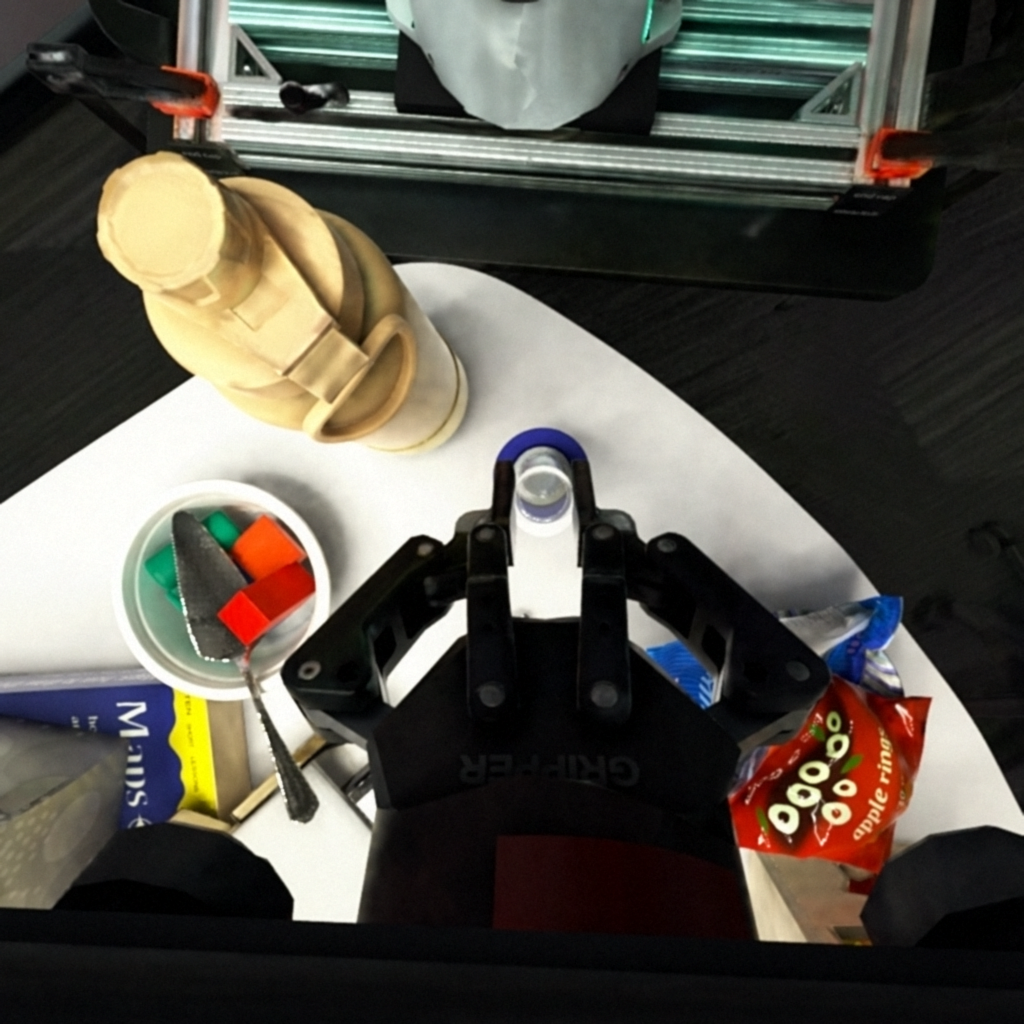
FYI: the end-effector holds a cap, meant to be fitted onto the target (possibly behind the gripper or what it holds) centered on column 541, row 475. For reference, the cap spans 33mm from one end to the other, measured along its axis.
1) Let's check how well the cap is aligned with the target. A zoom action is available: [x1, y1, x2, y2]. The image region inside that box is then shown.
[460, 410, 620, 570]
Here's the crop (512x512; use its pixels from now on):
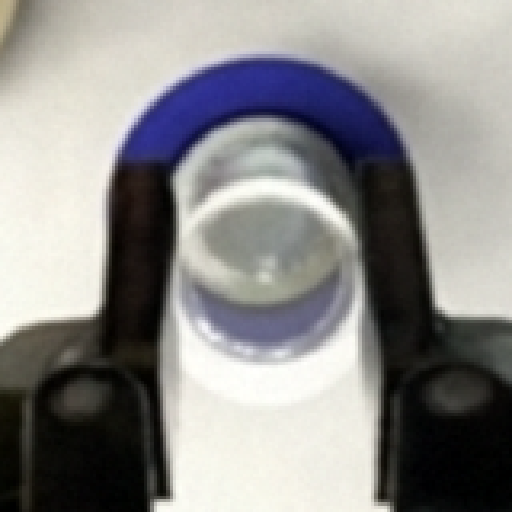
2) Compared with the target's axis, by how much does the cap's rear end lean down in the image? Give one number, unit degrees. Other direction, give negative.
-8
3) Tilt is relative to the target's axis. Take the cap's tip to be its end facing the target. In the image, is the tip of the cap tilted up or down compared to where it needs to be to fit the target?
down
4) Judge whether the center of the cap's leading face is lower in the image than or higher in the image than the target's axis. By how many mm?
11.6 mm lower
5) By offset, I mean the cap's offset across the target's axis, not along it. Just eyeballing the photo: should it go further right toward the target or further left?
It should go further left.
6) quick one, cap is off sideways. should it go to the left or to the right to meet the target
to the left
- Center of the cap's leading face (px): [267, 299]
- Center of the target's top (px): [262, 210]
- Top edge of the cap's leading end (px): [267, 194]
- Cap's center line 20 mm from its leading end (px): [266, 282]
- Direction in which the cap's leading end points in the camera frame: [0.06, 0.09, 0.99]
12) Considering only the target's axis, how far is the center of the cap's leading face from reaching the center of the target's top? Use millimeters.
Unclear when looking along the axis: probably 0 to 22 mm. A side view would help.
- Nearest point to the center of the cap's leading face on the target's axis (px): [262, 210]
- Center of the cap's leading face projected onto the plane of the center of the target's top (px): [266, 298]
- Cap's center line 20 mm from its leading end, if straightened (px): [269, 307]
